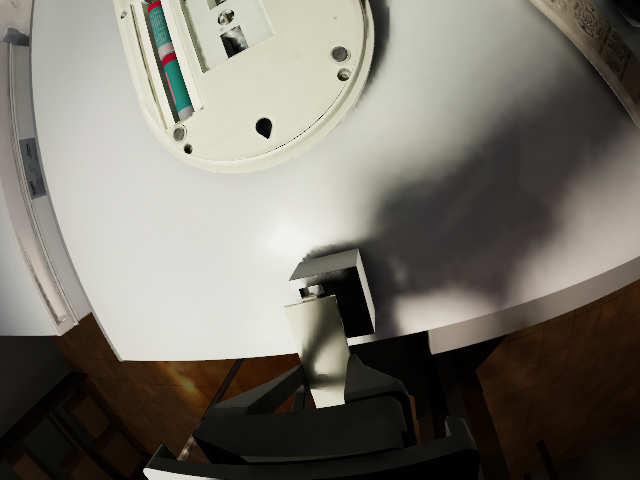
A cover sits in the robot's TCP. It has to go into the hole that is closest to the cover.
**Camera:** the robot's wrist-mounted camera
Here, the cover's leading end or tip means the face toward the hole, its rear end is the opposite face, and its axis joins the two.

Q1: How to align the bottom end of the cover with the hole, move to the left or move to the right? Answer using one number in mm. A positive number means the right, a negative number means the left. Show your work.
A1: Leading end at [312, 297], hole at [312, 293]
Gap along the axis ≈ 7.4 mm
Pushed straight in, it lands at [314, 291]
Its miss has a component of 1.3 px to the right
Scale that way ≈ 1.66 px/mm
Offset = 1.3 / 1.66 = 0.8 mm
Final answer: -0.8
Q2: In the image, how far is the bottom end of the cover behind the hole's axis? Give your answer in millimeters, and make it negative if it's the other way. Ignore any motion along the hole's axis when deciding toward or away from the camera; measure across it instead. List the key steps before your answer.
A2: Leading end at [312, 297], hole at [312, 293]
Gap along the axis ≈ 7.4 mm
Pushed straight in, it lands at [314, 291]
Its miss has a component of 2.8 px toward the viewer
Scale that way ≈ 1.44 px/mm
Offset = 2.8 / 1.44 = 1.9 mm
Final answer: -1.9
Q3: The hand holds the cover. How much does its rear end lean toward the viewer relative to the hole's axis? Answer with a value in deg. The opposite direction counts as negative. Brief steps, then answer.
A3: If it were straight, the cover would be seen about 31° from end-on
It's seen about 18° from end-on
Its rear end leans 31 - 18 = 13° toward the viewer, so its leading end points away from the viewer
Final answer: +13
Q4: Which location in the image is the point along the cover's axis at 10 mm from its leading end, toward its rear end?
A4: [310, 302]
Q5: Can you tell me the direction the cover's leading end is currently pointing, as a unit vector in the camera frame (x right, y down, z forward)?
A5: [0.10, -0.09, 0.99]
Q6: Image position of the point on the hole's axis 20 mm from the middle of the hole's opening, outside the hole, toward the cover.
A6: [305, 310]
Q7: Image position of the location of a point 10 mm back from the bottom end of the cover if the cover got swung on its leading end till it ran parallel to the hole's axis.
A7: [309, 306]
